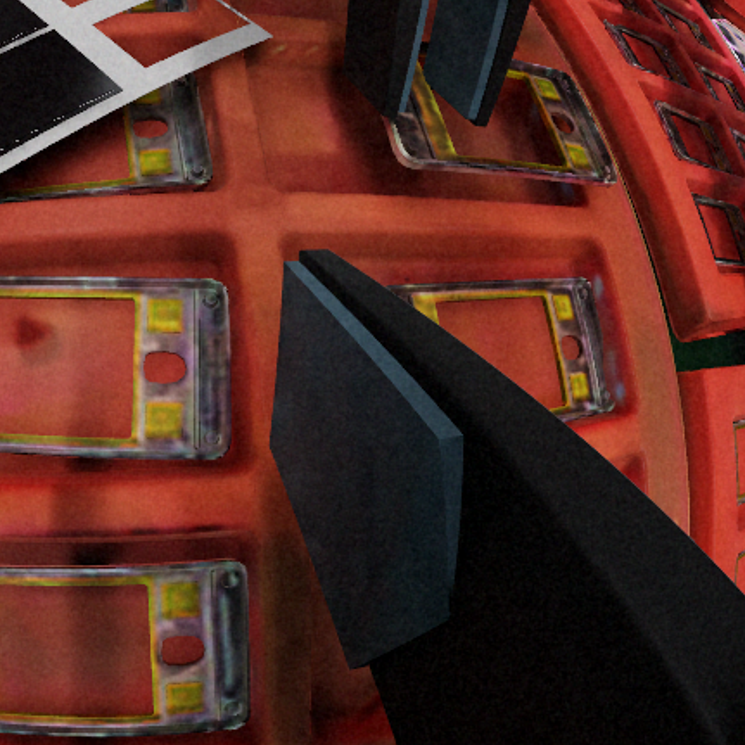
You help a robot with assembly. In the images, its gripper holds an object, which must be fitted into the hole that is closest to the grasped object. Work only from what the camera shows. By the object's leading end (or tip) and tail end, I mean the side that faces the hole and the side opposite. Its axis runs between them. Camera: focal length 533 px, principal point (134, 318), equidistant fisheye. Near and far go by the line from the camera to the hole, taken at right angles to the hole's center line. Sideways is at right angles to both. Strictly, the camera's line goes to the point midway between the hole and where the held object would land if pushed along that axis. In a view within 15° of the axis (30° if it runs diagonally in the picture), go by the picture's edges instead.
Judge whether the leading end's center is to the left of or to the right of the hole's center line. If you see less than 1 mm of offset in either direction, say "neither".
right

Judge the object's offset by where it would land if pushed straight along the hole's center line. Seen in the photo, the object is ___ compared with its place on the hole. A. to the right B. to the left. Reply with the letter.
A
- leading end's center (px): (498, 115)
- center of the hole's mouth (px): (433, 115)
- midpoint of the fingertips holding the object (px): (414, 94)
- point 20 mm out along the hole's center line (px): (458, 78)
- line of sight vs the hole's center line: 49 degrees
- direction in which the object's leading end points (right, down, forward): [0.01, 0.29, 0.96]
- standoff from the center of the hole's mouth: 14.8 mm
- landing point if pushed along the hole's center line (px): (477, 140)
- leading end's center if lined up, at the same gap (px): (452, 88)
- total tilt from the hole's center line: 0 degrees
